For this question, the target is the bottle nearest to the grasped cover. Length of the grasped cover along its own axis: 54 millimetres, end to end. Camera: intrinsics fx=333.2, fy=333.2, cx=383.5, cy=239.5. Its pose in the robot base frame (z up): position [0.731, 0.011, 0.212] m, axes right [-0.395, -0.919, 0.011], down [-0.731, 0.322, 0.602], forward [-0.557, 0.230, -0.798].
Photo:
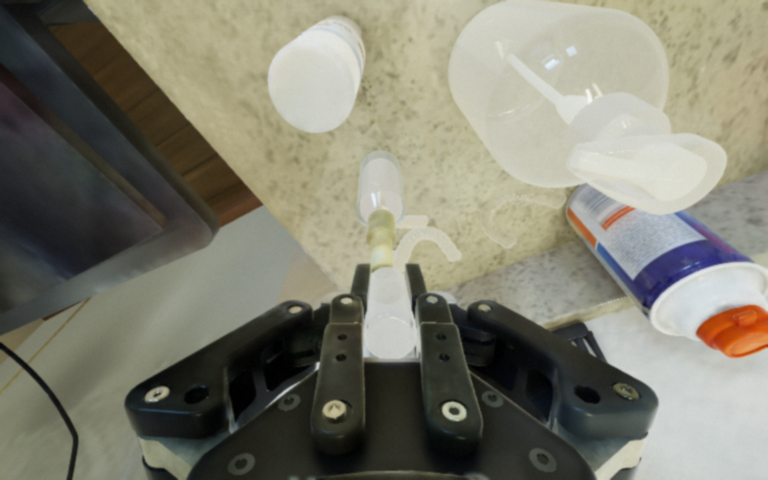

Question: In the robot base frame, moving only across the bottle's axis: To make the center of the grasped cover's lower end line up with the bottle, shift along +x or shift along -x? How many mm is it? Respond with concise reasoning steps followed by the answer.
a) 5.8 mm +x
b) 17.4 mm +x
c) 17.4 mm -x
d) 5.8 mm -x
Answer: Move right ≈ -2.3 mm, along [-0.38, -0.92, 0.00]
Move to the far side ≈ -5.4 mm, along [-0.92, 0.38, 0.00]
x: -2.3 × -0.38 + -5.4 × -0.92 = 5.8 mm
Answer: a
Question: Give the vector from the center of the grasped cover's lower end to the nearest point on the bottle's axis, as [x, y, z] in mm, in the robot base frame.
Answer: [5.9, 0.1, 0.0]
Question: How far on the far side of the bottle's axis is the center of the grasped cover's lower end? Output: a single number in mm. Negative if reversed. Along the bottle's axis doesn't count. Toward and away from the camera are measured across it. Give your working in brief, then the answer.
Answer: Leading end at [386, 285], bottle at [382, 271]
Gap along the axis ≈ 5.1 mm
Pushed straight on, it lands at [386, 279]
Its miss has a component of 7.4 px to the far side
Scale that way ≈ 1.36 px/mm
Offset = 7.4 / 1.36 = 5.4 mm
Answer: +5.4
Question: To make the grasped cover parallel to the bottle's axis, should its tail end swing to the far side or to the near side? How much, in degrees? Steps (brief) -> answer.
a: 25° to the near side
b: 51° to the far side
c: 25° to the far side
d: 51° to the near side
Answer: If it were straight, the grasped cover would be seen about 45° from end-on
It's seen about 20° from end-on
Its tail end leans 45 - 20 = 25° to the near side, so its leading end points to the far side
Answer: c
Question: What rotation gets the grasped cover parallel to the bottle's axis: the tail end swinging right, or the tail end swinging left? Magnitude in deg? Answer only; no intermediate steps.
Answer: 1° left
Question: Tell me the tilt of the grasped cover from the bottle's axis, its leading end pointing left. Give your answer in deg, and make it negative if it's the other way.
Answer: +1
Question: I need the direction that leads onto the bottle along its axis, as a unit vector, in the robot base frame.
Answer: [0.00, 0.00, -1.00]
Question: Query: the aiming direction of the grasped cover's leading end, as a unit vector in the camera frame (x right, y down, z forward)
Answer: [-0.01, -0.21, 0.98]
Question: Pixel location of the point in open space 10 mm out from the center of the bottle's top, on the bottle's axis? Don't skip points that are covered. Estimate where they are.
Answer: [382, 285]
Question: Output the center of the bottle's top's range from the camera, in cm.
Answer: 17.9 cm
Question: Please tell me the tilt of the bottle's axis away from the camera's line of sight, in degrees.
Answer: 42
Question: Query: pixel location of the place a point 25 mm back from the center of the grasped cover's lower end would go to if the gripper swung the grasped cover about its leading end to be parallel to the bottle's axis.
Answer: [387, 323]
